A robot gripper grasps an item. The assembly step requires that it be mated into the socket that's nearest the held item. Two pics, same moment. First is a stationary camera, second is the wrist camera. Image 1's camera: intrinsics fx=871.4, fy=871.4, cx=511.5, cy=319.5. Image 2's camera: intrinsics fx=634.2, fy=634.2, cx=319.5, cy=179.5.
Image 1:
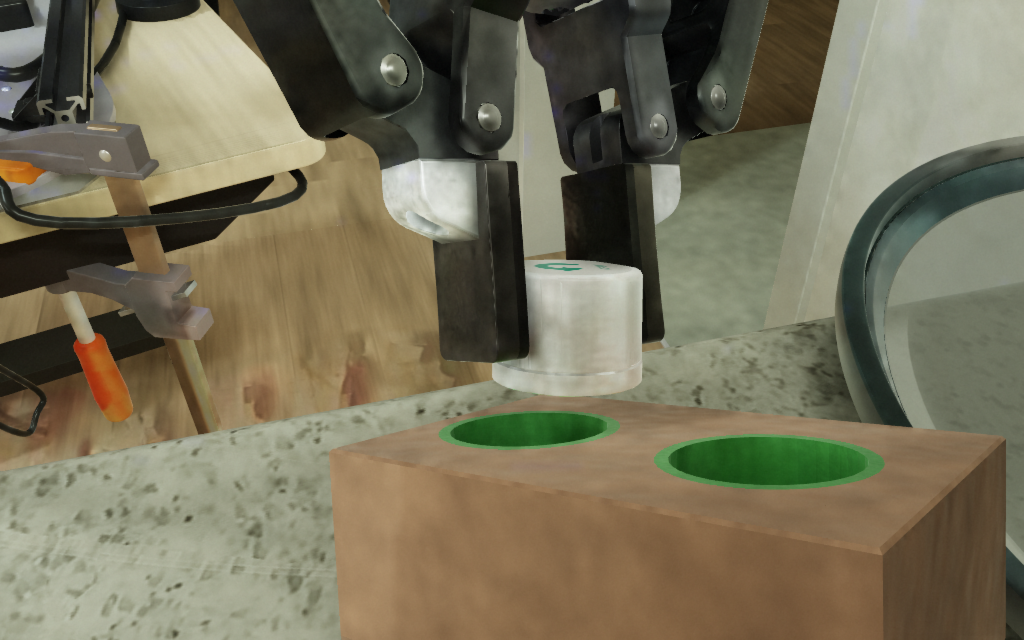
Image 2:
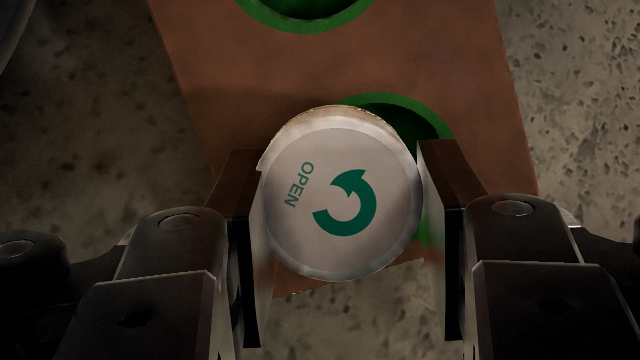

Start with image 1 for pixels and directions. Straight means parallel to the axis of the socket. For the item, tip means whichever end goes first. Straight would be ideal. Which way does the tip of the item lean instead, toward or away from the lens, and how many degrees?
Away from the lens, 5°

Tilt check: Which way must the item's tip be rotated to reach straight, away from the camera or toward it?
The tip must be rotated 5° toward the camera.
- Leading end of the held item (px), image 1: [566, 377]
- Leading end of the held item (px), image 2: [336, 177]
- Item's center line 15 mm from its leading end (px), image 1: [568, 305]

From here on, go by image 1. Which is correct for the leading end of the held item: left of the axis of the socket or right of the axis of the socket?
Right

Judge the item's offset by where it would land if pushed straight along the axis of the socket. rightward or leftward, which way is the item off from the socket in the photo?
rightward
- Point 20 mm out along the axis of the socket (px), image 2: [381, 202]
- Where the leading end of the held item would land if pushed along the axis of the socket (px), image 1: [568, 423]
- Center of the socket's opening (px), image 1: [529, 428]
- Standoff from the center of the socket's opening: 9.6 mm

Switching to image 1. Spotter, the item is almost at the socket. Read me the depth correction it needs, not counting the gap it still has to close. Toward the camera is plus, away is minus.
+3.4 mm

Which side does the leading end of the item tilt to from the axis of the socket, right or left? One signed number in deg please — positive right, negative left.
-4

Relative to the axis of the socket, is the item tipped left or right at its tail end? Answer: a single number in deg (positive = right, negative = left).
+4
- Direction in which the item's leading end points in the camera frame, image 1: [-0.02, 0.98, 0.18]
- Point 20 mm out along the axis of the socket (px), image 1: [524, 330]
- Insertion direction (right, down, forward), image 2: [0.04, -0.28, 0.96]
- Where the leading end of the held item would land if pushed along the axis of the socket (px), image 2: [337, 165]
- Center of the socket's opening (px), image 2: [376, 173]
